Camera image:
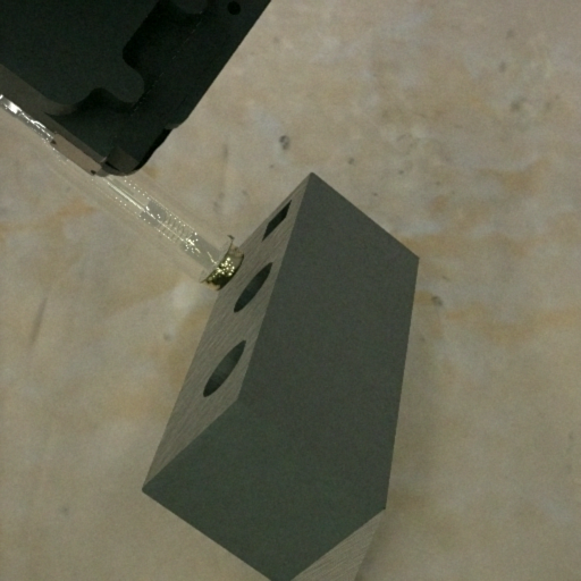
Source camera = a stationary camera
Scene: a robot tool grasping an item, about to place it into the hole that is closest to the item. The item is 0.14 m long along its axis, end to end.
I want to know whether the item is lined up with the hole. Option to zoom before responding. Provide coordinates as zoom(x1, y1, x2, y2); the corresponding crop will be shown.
zoom(70, 130, 300, 360)
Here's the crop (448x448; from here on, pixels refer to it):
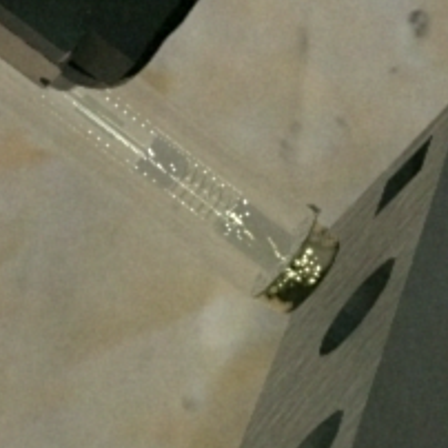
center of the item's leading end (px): (316, 281)
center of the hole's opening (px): (357, 306)
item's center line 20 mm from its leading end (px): (196, 190)
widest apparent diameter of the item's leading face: 95 px
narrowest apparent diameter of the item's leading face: 19 px
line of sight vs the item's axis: 78°
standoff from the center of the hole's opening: 6 mm
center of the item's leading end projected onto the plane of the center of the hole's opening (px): (352, 309)
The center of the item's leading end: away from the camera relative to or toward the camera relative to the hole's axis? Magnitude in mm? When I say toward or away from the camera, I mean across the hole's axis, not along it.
1 mm away
